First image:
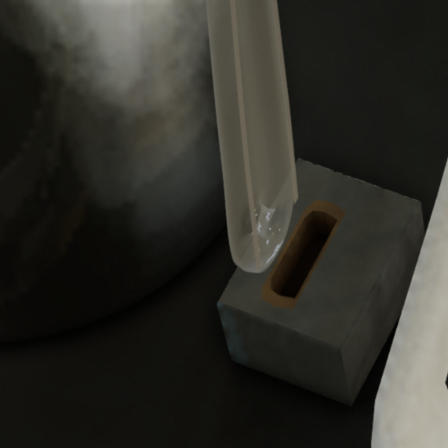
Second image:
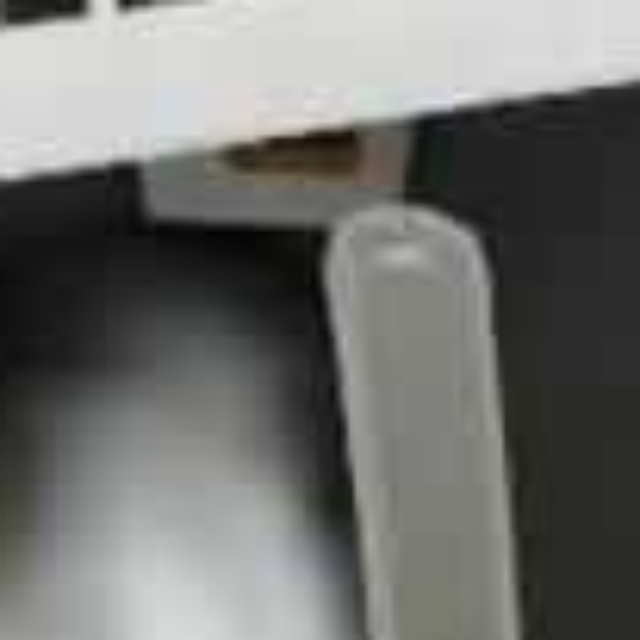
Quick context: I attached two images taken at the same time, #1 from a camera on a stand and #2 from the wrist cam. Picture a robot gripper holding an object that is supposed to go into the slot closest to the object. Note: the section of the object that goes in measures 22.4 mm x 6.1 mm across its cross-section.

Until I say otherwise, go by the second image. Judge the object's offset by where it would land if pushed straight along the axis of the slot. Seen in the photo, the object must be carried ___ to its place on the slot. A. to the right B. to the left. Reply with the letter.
B
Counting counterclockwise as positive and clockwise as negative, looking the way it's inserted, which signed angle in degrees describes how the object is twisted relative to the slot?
2°
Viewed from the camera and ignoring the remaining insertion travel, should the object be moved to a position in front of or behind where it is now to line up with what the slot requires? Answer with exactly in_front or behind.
in_front
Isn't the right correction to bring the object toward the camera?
Yes
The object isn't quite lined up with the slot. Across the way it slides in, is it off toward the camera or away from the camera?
away
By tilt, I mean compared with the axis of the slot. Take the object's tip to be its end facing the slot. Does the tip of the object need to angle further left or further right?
Further left
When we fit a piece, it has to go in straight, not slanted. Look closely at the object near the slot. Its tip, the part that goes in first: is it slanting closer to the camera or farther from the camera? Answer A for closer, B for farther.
B
